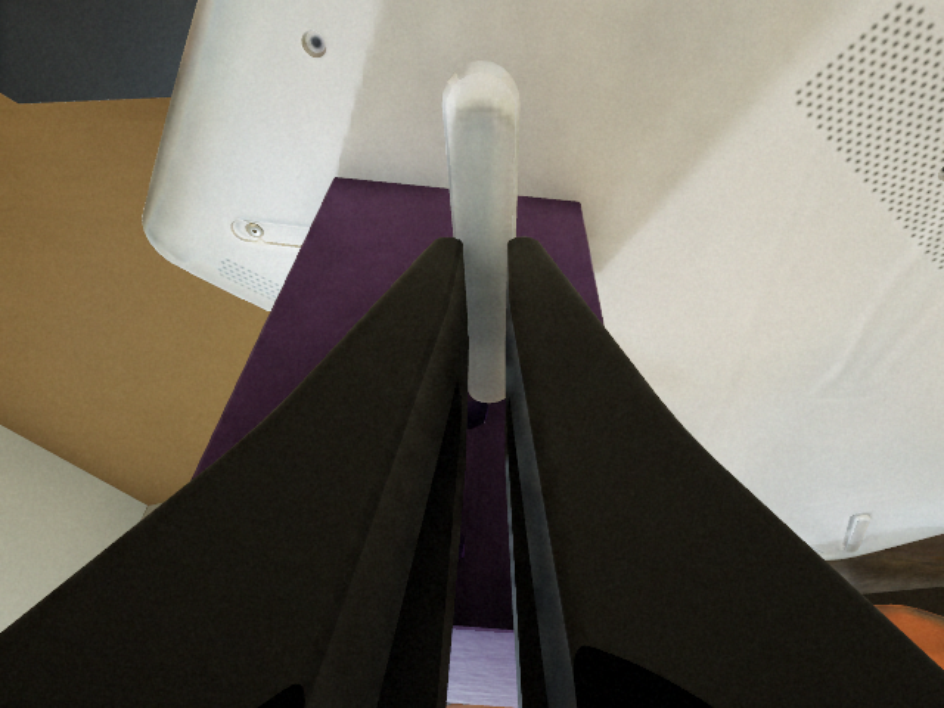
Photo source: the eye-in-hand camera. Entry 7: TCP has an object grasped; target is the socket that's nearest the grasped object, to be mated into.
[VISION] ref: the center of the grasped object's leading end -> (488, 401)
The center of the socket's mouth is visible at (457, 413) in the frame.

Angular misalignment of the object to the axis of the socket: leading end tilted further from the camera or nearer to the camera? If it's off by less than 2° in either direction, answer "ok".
Further
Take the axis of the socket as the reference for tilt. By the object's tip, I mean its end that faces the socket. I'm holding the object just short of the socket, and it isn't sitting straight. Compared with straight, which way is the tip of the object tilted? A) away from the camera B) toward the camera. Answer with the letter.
A
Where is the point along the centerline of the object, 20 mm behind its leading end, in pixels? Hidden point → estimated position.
(486, 308)
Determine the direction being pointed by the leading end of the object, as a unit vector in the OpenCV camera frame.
[0.04, 0.62, 0.78]
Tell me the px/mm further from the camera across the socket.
5.3
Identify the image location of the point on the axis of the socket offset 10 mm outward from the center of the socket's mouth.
(462, 370)
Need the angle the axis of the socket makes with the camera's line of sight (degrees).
37
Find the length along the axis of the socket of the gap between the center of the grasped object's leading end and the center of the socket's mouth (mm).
4
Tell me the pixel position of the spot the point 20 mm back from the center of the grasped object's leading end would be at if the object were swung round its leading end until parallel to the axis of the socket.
(507, 299)
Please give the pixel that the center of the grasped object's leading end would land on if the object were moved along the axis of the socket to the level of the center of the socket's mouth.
(486, 416)
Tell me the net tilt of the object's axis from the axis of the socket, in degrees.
9
